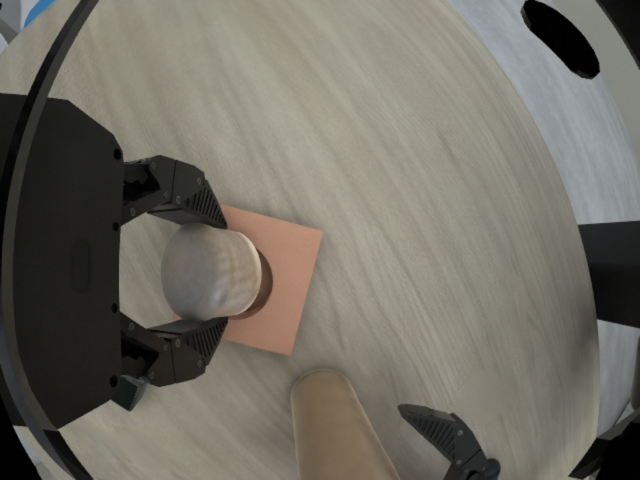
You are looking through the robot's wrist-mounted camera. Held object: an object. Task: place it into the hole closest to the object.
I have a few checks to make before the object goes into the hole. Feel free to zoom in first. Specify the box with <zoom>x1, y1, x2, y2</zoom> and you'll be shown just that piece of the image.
<zoom>140, 170, 330, 360</zoom>
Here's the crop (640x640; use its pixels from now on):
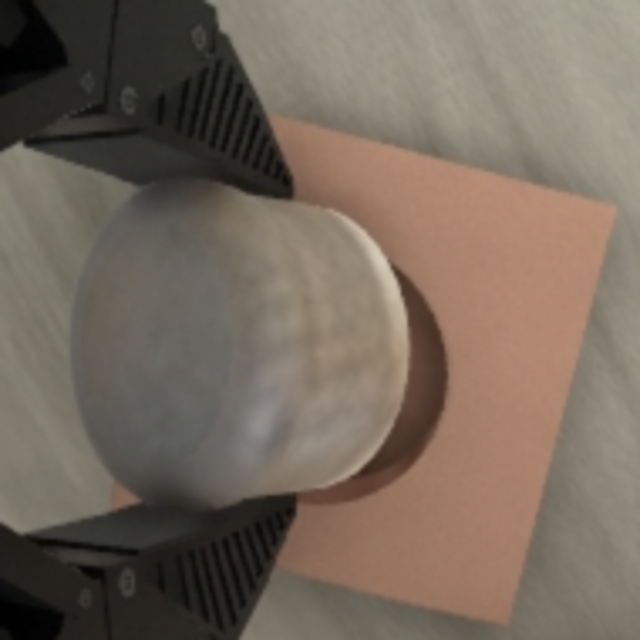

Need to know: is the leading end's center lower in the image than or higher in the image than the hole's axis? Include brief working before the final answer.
Leading end at (298, 347), hole at (312, 372)
Gap along the axis ≈ 16.4 mm
Pushed straight in, it lands at (310, 340)
Its miss has a component of 32.5 px toward the top of the picture
Scale that way ≈ 4.07 px/mm
Offset = 32.5 / 4.07 = 8.0 mm
So: Higher

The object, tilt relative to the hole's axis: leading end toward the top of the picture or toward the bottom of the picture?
Down

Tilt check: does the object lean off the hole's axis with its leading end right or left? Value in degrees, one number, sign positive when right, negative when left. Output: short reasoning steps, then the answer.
Leading end at (298, 347)
30 mm back along its center line: (200, 345)
If it were straight, that would be at (268, 363)
The difference has a component of 73.3 px left
At about 4.75 px/mm, that's 73.3 / 4.75 = 15.4 mm
Its back end leans asin(15.4 / 30) = 31° that way, so its leading end points right
So: 31

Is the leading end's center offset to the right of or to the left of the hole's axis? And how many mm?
0.1 mm left

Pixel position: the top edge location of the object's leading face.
(305, 206)

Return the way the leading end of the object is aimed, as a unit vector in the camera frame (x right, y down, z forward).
[0.40, 0.10, 0.91]
